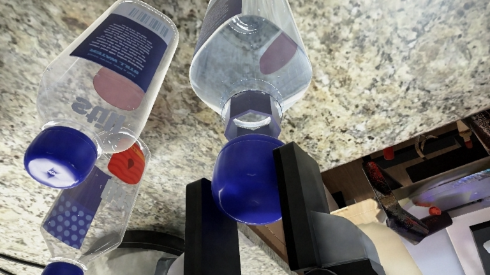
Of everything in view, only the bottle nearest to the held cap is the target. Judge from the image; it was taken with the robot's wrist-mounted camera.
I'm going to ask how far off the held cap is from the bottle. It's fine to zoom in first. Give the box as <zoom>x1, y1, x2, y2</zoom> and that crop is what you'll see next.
<zoom>150, 50, 350, 250</zoom>
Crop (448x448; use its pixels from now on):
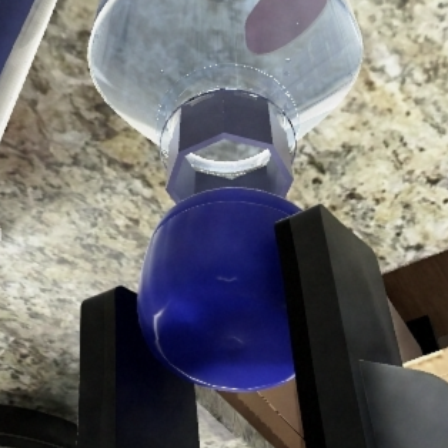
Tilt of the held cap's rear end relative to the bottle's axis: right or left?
Left
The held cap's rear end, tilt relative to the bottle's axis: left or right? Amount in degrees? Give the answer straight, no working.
Left, 6 deg
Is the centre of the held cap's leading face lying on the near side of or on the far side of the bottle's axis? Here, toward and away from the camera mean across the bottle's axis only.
Near side
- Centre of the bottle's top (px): (229, 185)
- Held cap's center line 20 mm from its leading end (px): (230, 342)
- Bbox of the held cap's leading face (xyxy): [152, 182, 328, 310]
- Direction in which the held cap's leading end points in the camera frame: [0.10, -0.63, 0.77]
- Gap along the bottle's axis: 24.4 mm
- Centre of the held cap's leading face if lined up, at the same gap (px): (232, 270)
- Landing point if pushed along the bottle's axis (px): (235, 166)
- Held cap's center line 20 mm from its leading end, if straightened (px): (244, 344)
